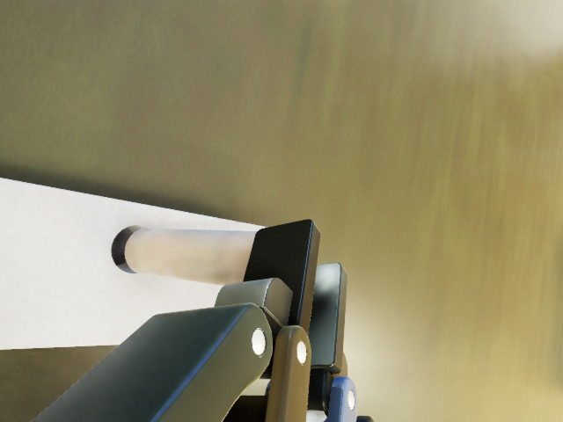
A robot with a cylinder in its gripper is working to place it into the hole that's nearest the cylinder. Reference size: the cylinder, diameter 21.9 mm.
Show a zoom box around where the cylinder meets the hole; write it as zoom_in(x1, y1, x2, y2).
zoom_in(100, 150, 300, 350)
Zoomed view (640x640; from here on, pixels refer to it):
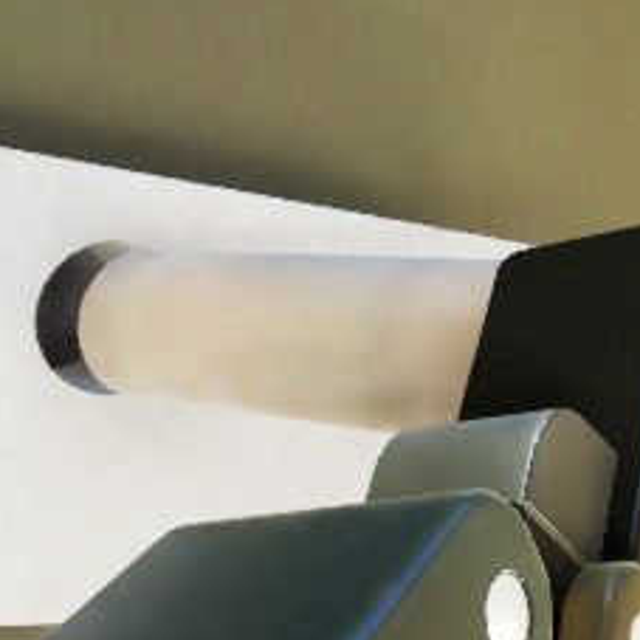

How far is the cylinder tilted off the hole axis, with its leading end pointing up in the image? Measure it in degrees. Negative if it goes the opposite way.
-4

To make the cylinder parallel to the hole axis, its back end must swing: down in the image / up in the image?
down

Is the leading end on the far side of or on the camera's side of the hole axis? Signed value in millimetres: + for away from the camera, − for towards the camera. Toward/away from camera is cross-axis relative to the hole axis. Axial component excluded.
+3.3

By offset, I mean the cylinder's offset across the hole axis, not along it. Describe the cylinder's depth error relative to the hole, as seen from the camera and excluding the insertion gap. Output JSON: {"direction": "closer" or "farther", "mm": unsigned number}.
{"direction": "farther", "mm": 3.3}

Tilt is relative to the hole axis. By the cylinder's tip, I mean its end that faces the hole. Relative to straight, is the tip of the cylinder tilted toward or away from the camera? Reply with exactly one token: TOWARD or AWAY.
TOWARD

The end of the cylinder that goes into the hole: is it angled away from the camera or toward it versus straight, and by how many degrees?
Toward the camera, 13°
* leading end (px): [144, 322]
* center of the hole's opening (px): [115, 317]
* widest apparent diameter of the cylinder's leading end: 148 px
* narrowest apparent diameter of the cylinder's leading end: 126 px
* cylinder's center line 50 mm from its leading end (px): [381, 343]
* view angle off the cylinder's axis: 35 deg
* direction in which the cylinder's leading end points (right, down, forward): [-0.80, 0.01, 0.59]
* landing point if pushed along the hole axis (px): [136, 320]
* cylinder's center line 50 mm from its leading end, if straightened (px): [300, 354]
